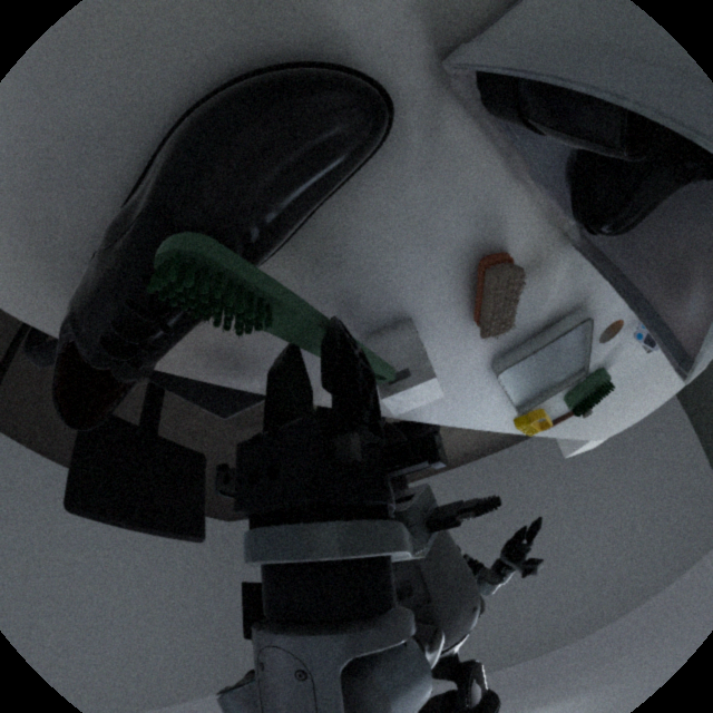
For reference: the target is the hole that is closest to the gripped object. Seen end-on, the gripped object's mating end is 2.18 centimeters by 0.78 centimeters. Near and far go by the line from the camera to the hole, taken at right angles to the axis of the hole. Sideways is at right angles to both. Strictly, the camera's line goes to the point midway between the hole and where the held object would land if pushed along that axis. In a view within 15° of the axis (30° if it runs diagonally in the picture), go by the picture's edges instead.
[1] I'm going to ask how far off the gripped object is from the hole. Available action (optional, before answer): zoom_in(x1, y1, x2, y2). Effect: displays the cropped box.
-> zoom_in(320, 310, 440, 430)
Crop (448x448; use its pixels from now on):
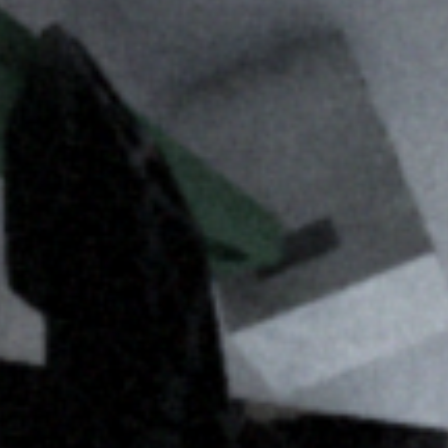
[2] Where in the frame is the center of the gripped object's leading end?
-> (254, 253)
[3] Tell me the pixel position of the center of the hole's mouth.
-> (289, 250)
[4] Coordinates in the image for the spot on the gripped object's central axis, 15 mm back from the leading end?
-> (225, 236)
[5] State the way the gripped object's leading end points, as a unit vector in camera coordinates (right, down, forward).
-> [0.49, 0.29, 0.82]
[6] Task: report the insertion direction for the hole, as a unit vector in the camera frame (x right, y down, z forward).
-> [0.41, 0.51, 0.75]
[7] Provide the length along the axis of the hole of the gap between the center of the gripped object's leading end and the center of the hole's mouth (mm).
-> 10
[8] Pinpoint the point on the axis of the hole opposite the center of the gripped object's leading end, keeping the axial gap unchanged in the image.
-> (275, 229)
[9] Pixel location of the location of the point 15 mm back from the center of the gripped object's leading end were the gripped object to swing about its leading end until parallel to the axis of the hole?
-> (231, 221)
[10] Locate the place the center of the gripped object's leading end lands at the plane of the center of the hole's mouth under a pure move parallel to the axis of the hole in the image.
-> (268, 273)
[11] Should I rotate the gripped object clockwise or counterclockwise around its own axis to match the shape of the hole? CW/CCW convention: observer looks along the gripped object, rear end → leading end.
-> counterclockwise
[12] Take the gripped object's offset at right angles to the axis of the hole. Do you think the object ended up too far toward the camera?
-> Yes
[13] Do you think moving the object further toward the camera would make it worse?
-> Yes
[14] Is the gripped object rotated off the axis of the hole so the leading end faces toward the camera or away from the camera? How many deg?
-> 9° away
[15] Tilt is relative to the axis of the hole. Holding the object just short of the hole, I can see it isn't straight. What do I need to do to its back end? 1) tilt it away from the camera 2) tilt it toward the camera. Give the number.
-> 1
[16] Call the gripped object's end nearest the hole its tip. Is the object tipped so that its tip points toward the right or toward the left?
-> Its tip points toward the right.
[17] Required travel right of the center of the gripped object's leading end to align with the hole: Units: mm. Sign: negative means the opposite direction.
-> 7
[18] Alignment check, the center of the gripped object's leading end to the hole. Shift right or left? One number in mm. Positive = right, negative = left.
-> 7
